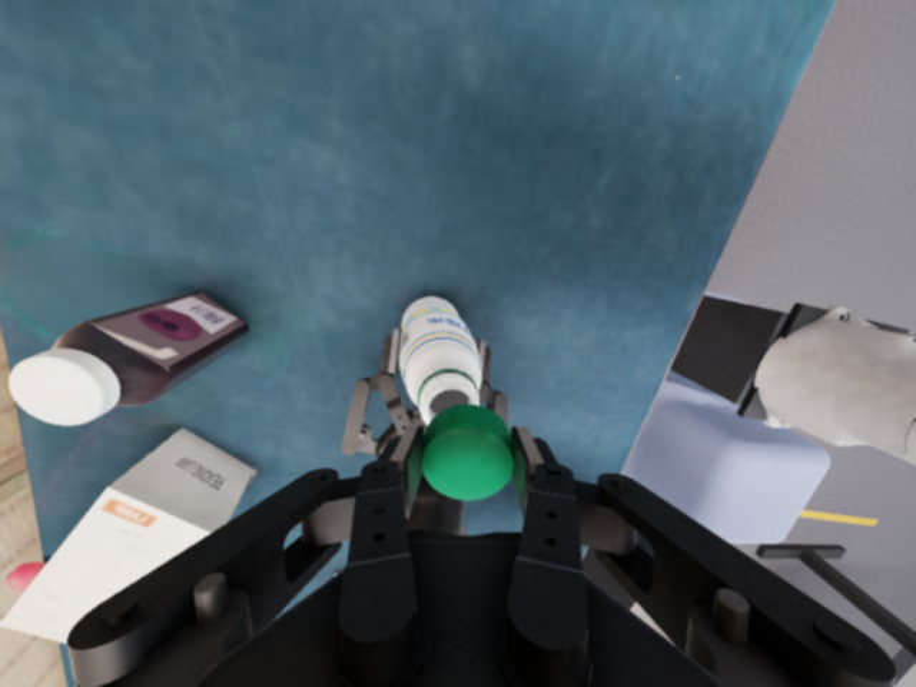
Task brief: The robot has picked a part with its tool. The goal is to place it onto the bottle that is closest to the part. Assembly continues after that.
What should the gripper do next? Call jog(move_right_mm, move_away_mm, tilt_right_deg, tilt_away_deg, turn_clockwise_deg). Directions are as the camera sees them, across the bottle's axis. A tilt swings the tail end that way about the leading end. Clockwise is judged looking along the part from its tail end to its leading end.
jog(-4.2, 1.1, 10, 1, 0)
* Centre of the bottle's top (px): [450, 409]
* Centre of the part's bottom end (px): [467, 441]
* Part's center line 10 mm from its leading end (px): [467, 455]
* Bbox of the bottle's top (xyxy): [421, 383, 479, 435]
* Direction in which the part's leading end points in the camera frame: [0.03, -0.35, 0.94]
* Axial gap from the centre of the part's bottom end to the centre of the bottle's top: 34 mm
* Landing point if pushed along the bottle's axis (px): [457, 406]
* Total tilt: 10°
